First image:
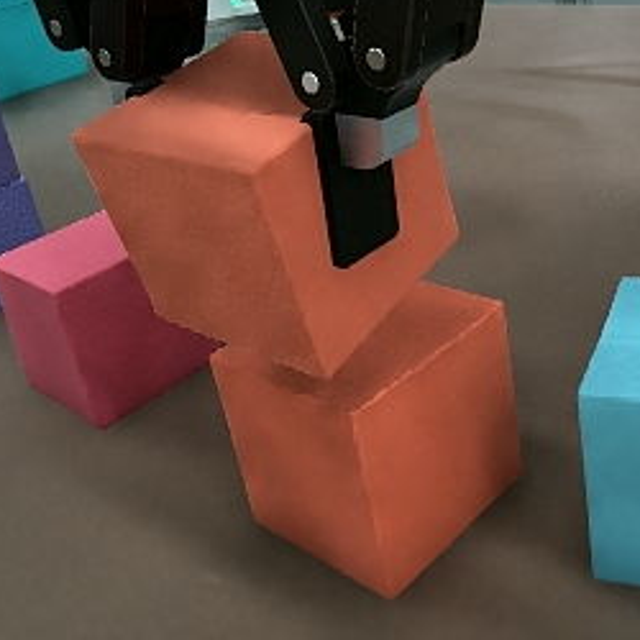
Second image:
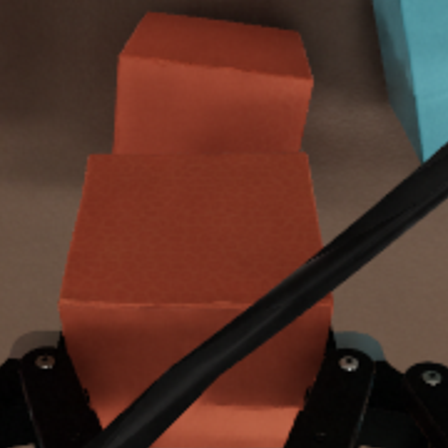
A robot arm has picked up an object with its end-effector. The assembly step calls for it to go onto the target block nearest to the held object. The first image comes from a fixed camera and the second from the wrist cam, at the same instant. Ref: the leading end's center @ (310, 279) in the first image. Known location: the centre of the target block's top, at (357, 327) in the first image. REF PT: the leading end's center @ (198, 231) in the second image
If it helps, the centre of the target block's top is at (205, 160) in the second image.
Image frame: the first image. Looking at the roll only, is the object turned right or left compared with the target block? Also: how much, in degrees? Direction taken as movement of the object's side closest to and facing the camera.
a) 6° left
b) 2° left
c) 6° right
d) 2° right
c
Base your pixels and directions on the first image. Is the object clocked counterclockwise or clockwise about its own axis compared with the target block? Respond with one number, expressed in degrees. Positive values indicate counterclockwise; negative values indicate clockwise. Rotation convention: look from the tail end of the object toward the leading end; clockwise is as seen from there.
6
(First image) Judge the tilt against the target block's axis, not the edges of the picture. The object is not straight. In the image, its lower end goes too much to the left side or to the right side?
right
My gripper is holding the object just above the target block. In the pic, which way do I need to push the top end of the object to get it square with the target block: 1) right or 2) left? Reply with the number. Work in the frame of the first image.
1
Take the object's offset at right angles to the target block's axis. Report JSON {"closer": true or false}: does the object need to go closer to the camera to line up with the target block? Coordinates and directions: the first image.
{"closer": false}
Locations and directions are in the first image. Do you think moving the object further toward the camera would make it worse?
Yes
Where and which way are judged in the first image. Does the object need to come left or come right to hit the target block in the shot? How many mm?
Right, 10.1 mm
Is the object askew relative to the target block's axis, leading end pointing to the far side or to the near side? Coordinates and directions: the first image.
Far side
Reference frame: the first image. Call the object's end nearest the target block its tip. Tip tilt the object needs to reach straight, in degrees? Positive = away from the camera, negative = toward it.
-10°
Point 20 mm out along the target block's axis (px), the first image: (344, 265)
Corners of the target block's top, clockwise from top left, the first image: (207, 353), (362, 261), (505, 301), (349, 416)
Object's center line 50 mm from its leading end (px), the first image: (256, 117)
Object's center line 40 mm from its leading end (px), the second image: (198, 333)
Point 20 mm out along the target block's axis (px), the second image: (201, 189)
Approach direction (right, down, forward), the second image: [0.05, -0.39, 0.92]
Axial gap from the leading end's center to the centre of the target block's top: 22.3 mm
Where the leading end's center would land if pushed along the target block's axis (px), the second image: (202, 196)
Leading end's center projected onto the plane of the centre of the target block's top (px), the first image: (325, 349)
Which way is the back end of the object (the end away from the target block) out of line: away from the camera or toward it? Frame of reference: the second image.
Away from the camera
